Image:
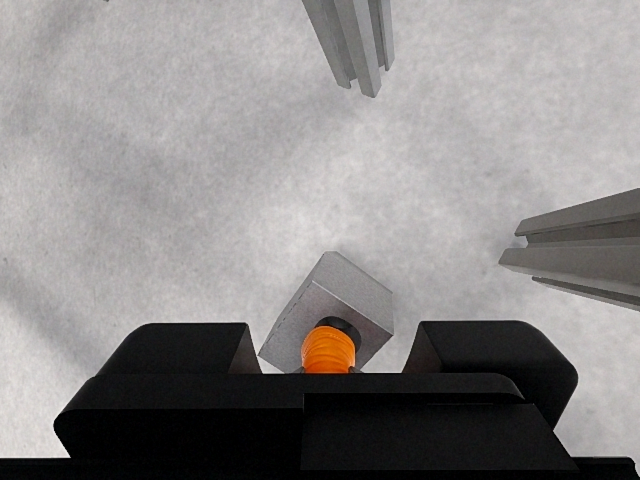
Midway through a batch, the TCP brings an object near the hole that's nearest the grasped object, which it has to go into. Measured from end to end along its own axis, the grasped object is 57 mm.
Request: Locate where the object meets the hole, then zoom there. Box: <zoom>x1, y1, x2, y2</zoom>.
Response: <zoom>260, 270, 380, 390</zoom>
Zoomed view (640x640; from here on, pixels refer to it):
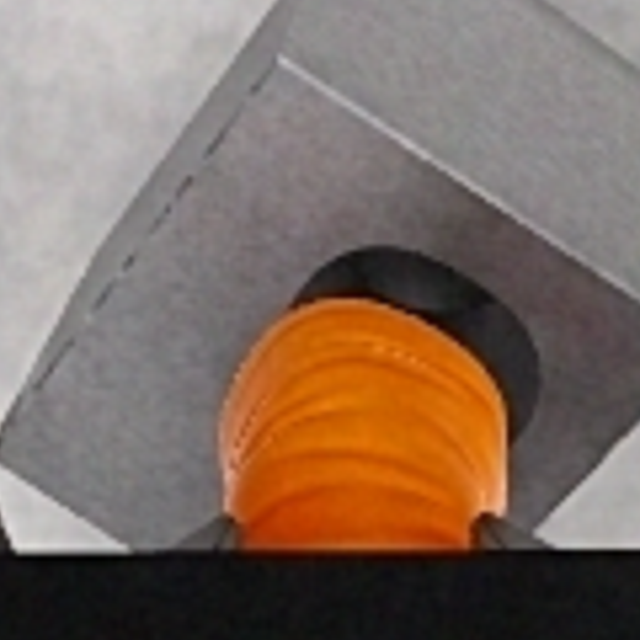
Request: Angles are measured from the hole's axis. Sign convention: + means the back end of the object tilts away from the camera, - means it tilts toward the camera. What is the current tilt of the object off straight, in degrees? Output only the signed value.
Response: -8
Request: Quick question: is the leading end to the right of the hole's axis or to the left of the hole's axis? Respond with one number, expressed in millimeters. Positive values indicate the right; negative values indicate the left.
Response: -3
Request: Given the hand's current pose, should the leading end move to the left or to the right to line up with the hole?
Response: right
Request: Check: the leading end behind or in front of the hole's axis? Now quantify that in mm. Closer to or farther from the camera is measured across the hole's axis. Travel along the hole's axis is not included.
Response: in front, 3 mm
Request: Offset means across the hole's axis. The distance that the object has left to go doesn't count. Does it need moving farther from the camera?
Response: Yes.
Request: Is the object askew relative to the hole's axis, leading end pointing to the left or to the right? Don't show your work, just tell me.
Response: left
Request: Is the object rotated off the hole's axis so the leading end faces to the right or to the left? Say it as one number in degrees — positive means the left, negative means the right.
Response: +8
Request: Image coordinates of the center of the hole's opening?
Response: (398, 367)
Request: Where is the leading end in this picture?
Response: (357, 423)
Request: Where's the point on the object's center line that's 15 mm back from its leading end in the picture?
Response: (356, 510)
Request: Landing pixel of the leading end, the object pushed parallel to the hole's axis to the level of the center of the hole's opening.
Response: (378, 338)
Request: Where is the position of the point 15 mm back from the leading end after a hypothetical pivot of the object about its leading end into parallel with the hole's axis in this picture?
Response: (333, 523)
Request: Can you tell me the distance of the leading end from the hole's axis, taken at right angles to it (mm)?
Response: 5 mm
